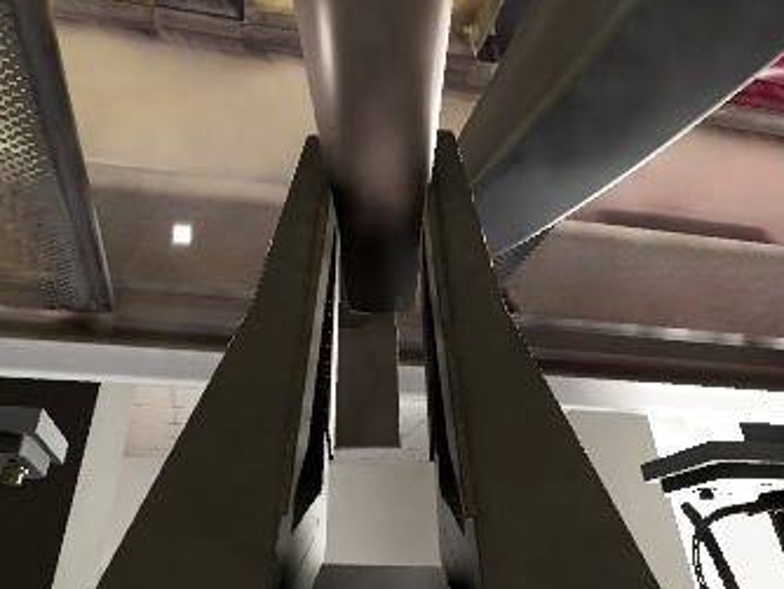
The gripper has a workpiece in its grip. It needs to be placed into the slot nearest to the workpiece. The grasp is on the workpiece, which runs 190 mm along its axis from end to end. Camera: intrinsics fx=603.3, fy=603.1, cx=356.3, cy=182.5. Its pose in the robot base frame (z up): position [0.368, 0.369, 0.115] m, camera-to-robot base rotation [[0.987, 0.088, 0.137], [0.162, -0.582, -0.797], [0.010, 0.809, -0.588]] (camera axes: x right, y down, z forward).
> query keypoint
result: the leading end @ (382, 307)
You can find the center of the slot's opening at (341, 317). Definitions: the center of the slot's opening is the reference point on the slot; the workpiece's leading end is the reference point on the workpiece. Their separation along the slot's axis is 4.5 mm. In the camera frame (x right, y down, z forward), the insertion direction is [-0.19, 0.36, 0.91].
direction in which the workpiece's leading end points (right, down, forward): [0.05, 0.49, 0.87]
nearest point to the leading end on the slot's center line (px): (344, 314)
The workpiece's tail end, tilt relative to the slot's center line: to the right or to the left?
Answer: left
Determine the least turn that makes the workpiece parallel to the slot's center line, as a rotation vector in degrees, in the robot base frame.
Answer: [7, 3, -14]
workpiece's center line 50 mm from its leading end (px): (379, 222)
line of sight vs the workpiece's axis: 17°
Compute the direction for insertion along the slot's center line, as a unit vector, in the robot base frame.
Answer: [-0.03, -0.97, -0.25]
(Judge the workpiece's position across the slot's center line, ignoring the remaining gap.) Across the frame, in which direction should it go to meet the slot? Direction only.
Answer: left
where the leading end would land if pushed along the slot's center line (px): (378, 310)
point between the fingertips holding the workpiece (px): (379, 144)
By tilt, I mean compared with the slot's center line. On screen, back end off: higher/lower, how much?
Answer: Higher, 8°
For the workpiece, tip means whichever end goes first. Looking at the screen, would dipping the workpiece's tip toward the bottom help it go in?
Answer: No
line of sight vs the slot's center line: 13°
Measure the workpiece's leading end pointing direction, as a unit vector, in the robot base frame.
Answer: [0.21, -0.97, -0.12]
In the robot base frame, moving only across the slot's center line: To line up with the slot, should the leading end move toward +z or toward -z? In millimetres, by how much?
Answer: +z, 2.4 mm
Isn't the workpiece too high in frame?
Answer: Yes
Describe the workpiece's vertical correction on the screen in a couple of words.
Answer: Move it down
